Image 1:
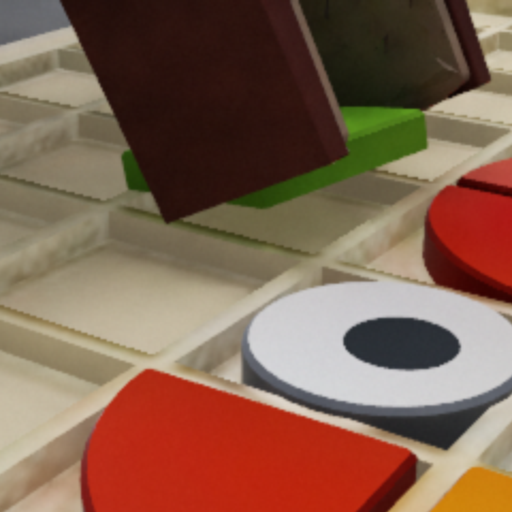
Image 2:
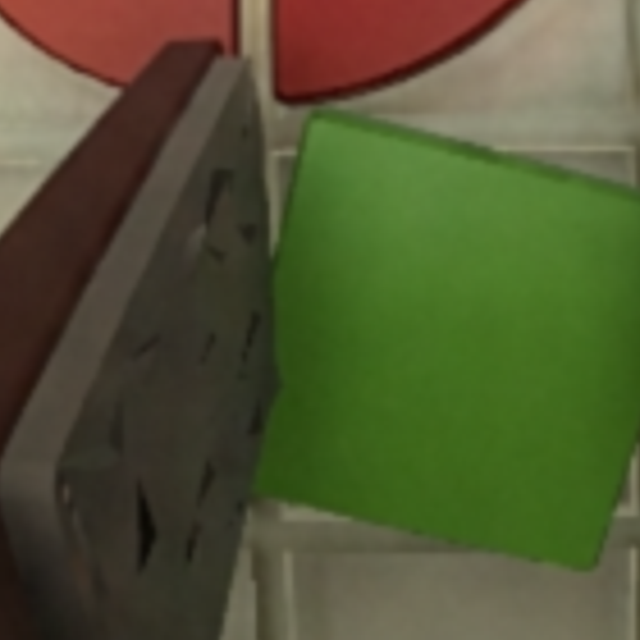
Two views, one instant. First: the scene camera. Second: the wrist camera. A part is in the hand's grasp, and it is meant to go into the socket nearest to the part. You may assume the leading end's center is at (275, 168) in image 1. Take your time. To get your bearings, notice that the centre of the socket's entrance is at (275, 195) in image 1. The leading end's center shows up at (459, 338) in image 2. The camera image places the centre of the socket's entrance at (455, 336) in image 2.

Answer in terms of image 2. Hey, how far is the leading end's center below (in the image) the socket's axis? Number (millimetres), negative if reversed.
-0.2

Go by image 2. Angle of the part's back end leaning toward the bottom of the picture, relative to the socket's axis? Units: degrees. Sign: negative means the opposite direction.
11

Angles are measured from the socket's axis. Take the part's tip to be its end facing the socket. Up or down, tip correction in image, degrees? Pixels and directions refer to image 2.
Down 11°

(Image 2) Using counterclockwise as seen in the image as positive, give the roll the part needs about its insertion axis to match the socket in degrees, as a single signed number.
16

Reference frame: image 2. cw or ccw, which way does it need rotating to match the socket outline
ccw

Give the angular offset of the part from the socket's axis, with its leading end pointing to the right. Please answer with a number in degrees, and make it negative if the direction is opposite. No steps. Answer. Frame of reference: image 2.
0
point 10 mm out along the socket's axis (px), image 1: (276, 114)
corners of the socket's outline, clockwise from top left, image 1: (119, 204), (243, 147), (423, 186), (314, 254)
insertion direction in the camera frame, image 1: [-0.01, 0.87, 0.49]
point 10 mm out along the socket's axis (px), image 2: (453, 351)
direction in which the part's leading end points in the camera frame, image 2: [-0.02, -0.25, 0.97]
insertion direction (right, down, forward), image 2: [-0.02, -0.06, 1.00]
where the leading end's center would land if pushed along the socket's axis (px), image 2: (459, 333)
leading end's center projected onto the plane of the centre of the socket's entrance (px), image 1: (274, 196)
